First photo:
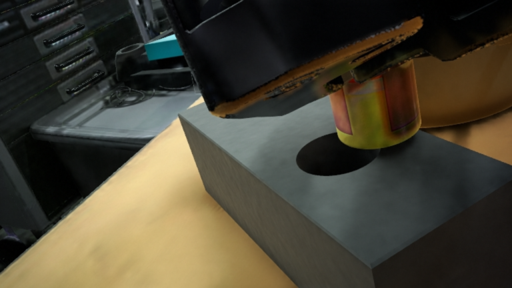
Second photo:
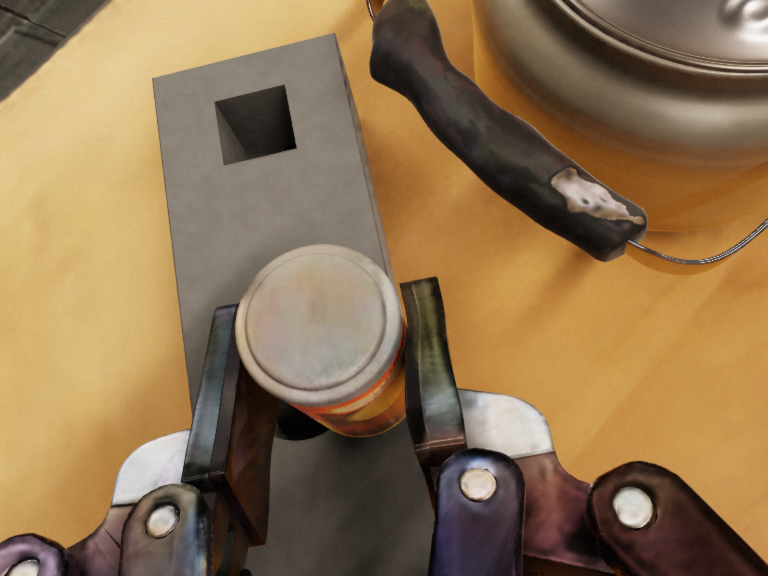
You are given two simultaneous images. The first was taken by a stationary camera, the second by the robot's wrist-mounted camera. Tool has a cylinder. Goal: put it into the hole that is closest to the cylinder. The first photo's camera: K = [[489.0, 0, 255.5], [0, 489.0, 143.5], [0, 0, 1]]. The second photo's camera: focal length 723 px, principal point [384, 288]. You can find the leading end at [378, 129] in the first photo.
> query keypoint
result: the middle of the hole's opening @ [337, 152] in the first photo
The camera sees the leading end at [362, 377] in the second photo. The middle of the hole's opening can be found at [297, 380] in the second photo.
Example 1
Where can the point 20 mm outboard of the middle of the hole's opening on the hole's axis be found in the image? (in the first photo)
[325, 96]
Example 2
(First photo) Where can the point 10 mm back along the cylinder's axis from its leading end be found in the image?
[374, 102]
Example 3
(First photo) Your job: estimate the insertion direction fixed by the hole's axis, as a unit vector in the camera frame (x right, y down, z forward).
[0.25, 0.86, 0.45]
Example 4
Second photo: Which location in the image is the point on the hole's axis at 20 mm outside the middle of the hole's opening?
[275, 363]
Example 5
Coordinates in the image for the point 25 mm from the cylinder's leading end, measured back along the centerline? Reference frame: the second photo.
[342, 353]
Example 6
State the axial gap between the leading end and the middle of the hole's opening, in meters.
0.0025 m
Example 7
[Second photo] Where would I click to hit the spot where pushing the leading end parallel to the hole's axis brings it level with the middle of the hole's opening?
[363, 379]
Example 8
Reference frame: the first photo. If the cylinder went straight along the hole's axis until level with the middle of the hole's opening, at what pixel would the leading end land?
[379, 135]
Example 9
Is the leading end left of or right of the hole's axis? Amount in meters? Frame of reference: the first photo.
Right, 0.0144 m
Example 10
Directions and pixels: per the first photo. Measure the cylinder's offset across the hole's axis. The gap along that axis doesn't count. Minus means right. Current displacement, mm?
-14.4 mm
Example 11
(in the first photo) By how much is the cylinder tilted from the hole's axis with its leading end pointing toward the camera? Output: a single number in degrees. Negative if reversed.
1
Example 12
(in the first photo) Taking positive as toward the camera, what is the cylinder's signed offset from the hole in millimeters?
-5.6 mm
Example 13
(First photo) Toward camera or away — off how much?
5.6 mm away from the camera.
